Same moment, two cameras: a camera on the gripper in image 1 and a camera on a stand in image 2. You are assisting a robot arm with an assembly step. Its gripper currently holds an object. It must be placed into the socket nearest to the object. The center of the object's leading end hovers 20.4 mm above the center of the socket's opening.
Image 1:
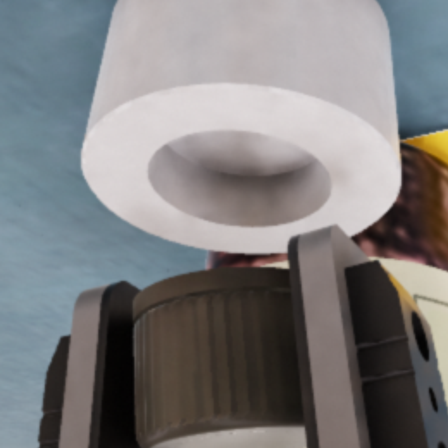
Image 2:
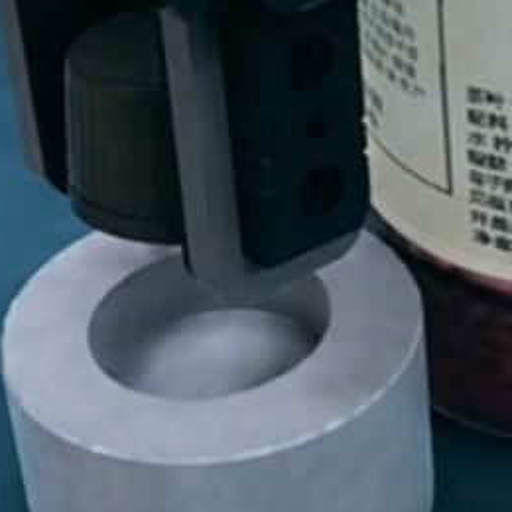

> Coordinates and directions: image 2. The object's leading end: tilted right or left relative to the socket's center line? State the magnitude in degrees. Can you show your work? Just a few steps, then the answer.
Leading end at (189, 192)
10 mm back along its center line: (188, 117)
If it were straight, that would be at (180, 124)
The difference has a component of 8.8 px right
At about 8.18 px/mm, that's 8.8 / 8.18 = 1.1 mm
Its rear end leans asin(1.1 / 10) = 6° that way, so its leading end points left
So: 6° left
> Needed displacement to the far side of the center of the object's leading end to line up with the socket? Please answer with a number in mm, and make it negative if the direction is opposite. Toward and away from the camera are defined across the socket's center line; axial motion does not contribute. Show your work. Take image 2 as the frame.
Image 2: leading end at (189, 192), socket at (209, 319)
Image 1: leading end at (230, 298), socket at (239, 182)
Let g be the gap along the axis, d the offset away from image 2's camera, and s the offset to the right in image 2
s ≈ -0.4 mm
In image 2 it looks 16.1 mm out along the axis: 0.79 g + 0.61 d = 16.1
In image 1 it looks -0.1 mm across the axis (right is positive): 1.0 d - 0.04 s = -0.1
Solving: g = 20.5 mm, d = -0.1 mm
So: 0.1
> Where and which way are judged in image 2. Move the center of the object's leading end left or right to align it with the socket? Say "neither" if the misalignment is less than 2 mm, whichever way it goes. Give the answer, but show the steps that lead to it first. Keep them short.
Leading end at (189, 192), socket at (209, 319)
Gap along the axis ≈ 20.4 mm
Pushed straight in, it lands at (206, 320)
Its miss has a component of 2.8 px left
Scale that way ≈ 7.71 px/mm
Offset = 2.8 / 7.71 = 0.4 mm
So: neither
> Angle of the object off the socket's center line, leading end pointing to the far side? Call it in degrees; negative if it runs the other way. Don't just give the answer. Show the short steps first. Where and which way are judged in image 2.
Leading end at (189, 192)
10 mm back along its center line: (188, 117)
If it were straight, that would be at (180, 124)
The difference has a component of 6.9 px to the far side
At about 4.41 px/mm, that's 6.9 / 4.41 = 1.6 mm
Its rear end leans asin(1.6 / 10) = 9° that way, so its leading end points to the near side
So: -9
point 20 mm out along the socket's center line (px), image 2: (192, 193)
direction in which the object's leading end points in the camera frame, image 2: [0.01, 0.89, 0.46]
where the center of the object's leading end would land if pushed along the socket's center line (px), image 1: (238, 181)
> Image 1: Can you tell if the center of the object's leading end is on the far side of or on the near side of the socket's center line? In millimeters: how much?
0.4 mm to the near side
